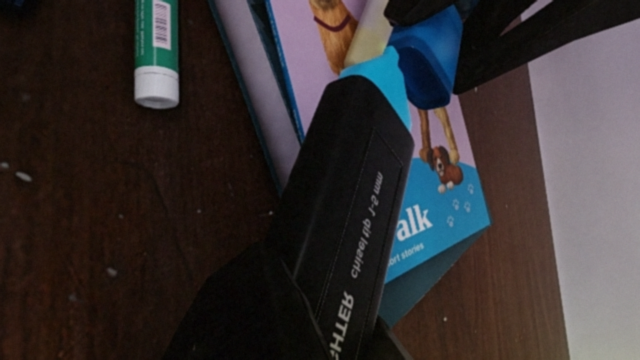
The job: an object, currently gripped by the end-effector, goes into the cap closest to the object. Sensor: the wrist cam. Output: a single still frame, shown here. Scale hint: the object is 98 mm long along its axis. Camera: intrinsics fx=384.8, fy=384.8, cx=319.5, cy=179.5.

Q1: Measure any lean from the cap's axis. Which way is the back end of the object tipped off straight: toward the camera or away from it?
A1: The back end is tipped toward the camera.
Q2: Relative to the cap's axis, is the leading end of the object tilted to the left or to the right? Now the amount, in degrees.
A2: left, 1°
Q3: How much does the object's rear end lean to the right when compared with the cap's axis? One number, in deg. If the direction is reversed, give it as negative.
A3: +1
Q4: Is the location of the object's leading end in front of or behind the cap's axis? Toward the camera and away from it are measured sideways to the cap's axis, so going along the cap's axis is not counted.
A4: in front
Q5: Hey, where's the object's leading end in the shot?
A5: (392, 50)
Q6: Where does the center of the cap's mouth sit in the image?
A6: (417, 81)
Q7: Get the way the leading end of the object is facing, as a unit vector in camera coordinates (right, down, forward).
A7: [0.29, -0.81, 0.51]
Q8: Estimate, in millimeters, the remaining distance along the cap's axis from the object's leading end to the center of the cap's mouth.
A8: 5 mm
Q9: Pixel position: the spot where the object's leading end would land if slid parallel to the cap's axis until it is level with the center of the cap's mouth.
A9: (396, 38)
